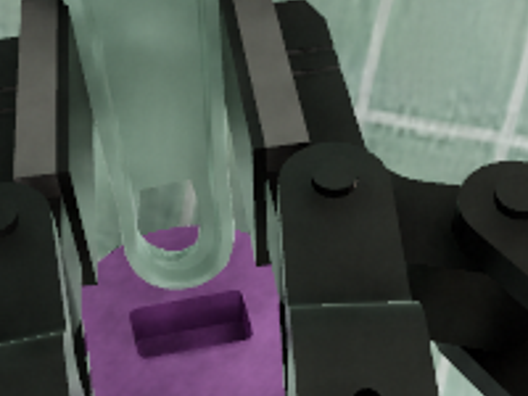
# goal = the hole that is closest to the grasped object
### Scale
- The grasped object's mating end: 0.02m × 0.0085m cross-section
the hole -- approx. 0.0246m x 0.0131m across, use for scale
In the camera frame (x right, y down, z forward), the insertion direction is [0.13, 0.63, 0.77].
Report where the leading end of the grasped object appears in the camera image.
(182, 274)
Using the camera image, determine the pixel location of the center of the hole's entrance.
(190, 323)
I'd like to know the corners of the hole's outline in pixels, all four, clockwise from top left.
(128, 309), (241, 288), (254, 338), (137, 360)
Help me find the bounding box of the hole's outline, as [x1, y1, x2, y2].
[128, 288, 254, 360]
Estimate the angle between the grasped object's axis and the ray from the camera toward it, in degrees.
36 degrees
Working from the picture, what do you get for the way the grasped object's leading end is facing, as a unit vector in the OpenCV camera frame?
[0.13, 0.59, 0.80]
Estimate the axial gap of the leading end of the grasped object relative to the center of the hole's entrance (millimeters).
16.7 mm
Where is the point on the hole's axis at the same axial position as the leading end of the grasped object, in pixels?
(183, 274)
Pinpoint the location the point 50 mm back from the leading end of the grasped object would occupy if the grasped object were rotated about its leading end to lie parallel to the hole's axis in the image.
(156, 79)
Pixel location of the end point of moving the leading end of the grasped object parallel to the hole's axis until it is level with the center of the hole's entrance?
(188, 323)
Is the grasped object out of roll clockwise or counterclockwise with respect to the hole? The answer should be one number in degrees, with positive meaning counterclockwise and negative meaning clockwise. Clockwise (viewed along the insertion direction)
-5
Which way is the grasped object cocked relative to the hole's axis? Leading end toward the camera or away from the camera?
away
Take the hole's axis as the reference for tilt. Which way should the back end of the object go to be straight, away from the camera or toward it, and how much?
Away from the camera, 3 degrees.
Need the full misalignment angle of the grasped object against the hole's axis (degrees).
3 degrees
